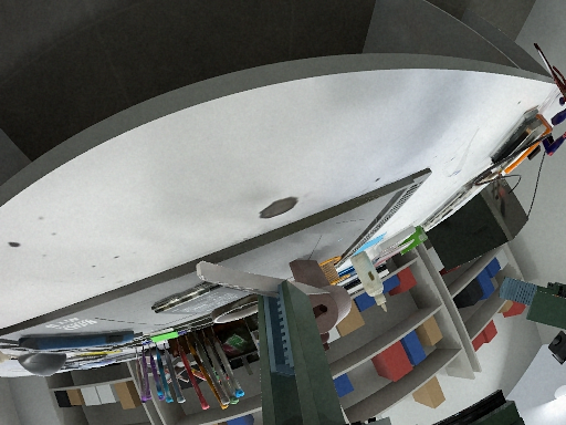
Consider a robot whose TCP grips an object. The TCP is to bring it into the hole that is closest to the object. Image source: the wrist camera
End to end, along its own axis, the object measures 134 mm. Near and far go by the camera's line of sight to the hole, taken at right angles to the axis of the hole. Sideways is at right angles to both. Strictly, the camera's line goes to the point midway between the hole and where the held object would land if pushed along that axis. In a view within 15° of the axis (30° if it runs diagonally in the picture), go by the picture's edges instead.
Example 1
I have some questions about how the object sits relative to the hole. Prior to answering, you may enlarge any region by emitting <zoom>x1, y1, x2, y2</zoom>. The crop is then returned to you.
<zoom>260, 240, 380, 360</zoom>
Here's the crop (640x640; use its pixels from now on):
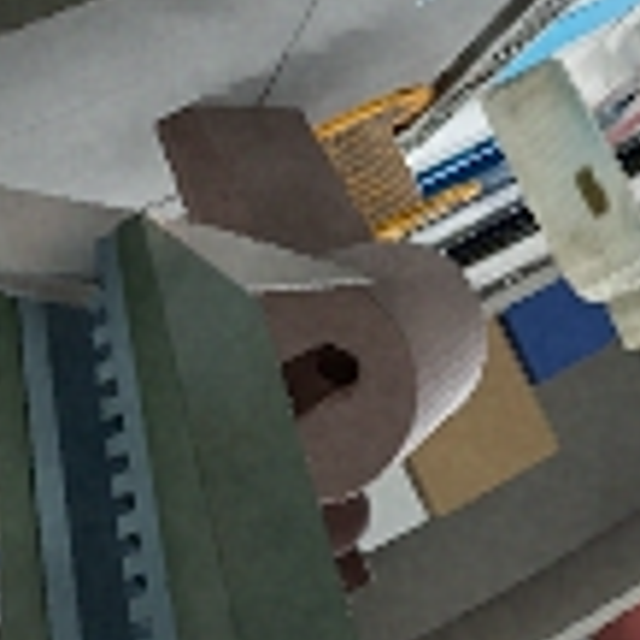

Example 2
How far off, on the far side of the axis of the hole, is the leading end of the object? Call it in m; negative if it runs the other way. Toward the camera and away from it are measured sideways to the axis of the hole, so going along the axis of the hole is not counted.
-0.011

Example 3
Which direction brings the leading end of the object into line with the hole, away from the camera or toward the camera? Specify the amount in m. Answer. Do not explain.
Away, 0.011 m

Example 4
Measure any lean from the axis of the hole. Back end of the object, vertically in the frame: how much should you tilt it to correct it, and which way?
9.6°, down

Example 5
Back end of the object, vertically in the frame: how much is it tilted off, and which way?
9.6°, up

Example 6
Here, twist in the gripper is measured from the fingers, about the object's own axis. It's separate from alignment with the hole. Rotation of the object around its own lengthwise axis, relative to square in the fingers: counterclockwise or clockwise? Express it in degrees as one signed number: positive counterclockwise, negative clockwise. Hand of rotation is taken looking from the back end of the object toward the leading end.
-5.5

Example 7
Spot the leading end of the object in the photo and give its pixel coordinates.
(317, 300)

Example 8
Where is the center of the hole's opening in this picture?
(298, 388)

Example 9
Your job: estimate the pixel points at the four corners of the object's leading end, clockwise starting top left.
(262, 317), (372, 276), (374, 281), (264, 322)

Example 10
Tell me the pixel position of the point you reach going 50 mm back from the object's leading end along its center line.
(186, 275)

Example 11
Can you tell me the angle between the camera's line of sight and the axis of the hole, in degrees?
22.7 degrees

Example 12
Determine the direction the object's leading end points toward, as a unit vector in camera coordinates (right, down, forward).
[0.45, 0.36, 0.81]

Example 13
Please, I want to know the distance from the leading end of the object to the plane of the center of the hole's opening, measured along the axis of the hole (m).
0.004 m

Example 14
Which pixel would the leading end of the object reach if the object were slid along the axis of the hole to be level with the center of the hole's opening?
(326, 296)
